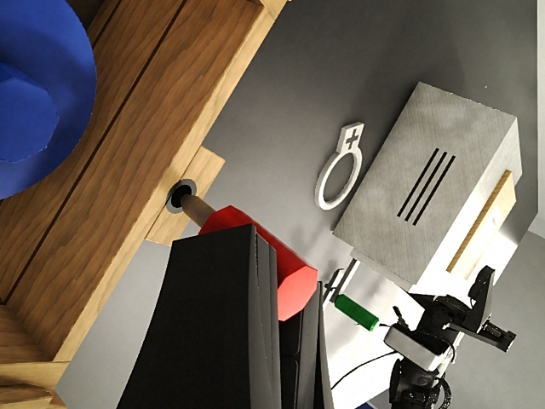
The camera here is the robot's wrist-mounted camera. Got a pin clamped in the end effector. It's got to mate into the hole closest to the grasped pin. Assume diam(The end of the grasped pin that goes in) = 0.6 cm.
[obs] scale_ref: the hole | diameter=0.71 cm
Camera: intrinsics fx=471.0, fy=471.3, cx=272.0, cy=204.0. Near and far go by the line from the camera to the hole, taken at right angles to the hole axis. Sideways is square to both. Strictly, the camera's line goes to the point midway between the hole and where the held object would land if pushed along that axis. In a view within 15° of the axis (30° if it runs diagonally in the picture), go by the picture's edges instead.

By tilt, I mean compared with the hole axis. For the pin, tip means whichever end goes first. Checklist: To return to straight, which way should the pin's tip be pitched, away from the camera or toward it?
The tip should be pitched 8° toward the camera.
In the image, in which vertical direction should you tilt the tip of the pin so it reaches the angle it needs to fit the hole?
Down
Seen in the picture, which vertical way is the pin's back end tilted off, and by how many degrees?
Down, 4°
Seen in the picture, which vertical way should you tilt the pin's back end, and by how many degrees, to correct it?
Up, 4°
